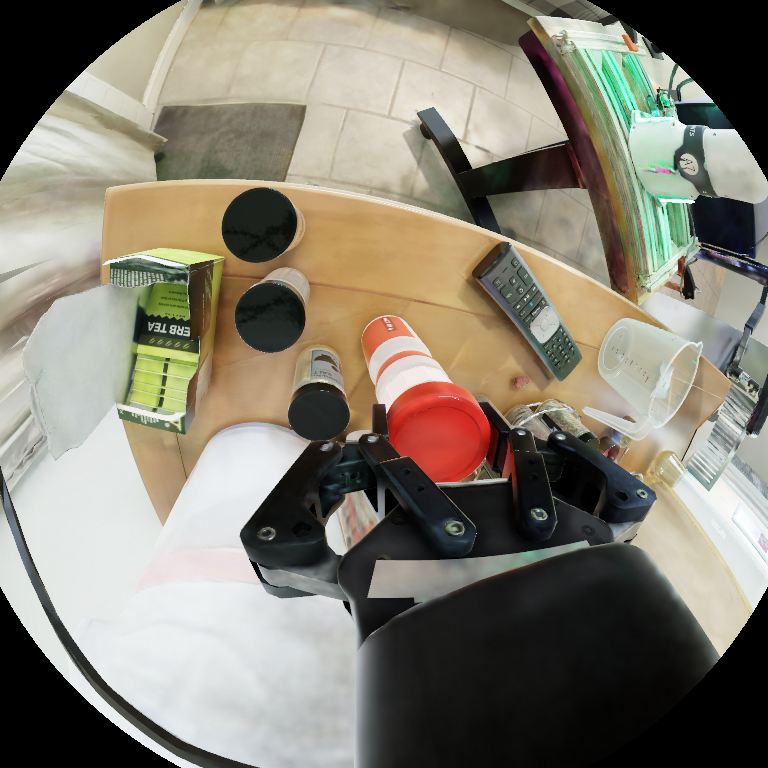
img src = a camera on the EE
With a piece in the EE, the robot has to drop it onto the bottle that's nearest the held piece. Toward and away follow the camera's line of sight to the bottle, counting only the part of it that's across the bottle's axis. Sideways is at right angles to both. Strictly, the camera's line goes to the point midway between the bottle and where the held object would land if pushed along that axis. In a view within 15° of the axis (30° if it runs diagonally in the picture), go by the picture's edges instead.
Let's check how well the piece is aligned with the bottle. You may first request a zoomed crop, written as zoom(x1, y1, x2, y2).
zoom(340, 330, 490, 480)
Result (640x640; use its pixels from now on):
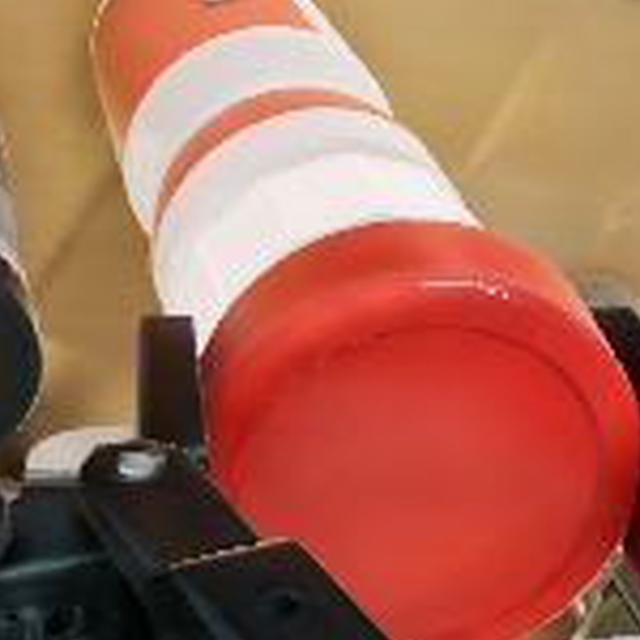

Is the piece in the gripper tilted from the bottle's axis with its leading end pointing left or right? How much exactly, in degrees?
right, 6 degrees

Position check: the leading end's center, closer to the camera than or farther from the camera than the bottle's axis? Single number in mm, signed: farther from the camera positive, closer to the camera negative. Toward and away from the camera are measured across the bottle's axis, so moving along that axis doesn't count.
-2

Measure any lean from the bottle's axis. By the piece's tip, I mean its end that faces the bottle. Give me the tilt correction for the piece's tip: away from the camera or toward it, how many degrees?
Toward the camera, 13°

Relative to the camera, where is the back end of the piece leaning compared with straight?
Toward the camera
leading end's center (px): (401, 417)
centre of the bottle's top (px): (364, 358)
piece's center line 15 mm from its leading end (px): (418, 477)
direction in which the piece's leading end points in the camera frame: [0.02, -0.34, 0.94]
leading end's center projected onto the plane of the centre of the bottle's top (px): (363, 347)
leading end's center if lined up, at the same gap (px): (402, 428)
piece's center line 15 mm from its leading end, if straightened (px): (441, 491)
